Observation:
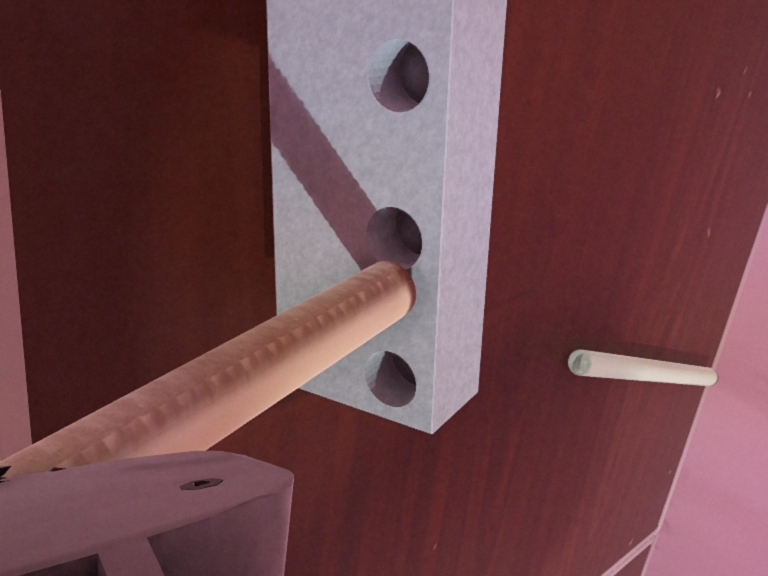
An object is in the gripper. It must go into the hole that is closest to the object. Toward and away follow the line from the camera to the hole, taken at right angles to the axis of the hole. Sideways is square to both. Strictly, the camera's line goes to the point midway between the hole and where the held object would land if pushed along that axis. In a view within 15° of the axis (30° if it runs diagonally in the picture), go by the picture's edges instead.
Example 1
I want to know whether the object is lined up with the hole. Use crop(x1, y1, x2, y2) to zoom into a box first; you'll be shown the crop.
crop(240, 170, 510, 440)
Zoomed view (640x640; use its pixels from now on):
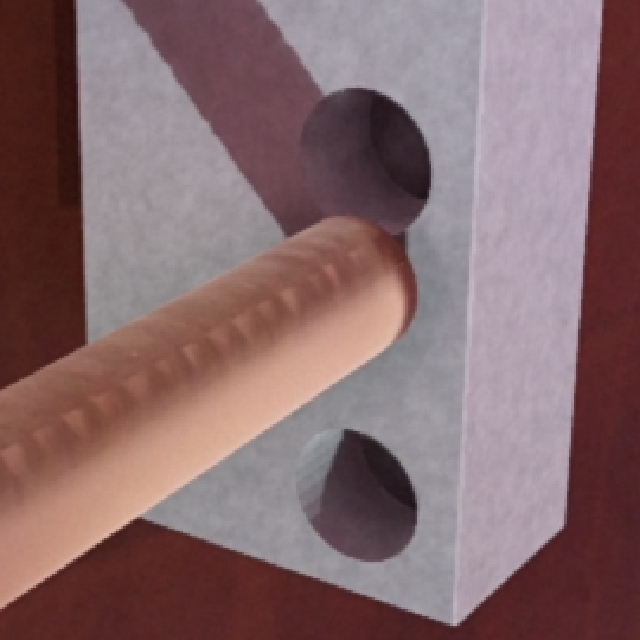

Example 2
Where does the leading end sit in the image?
[355, 283]

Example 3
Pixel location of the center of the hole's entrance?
[364, 163]

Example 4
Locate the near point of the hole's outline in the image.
[421, 132]

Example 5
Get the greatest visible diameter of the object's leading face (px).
141 px

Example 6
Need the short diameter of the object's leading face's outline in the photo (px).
115 px

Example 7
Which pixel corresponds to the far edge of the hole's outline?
[309, 193]

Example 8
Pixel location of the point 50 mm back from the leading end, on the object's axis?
[67, 455]

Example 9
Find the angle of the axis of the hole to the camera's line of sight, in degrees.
35.3°

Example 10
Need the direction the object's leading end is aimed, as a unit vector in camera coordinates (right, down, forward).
[0.50, -0.30, 0.81]

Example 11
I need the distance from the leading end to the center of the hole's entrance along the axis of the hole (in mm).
5 mm

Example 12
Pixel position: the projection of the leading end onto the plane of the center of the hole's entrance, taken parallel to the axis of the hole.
[377, 270]

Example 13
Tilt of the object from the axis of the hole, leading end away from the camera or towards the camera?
Away

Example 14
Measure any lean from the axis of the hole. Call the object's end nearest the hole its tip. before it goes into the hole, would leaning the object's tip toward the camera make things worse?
no

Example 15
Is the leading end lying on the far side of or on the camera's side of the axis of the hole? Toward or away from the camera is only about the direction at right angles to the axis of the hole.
Far side

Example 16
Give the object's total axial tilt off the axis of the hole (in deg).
2.0°
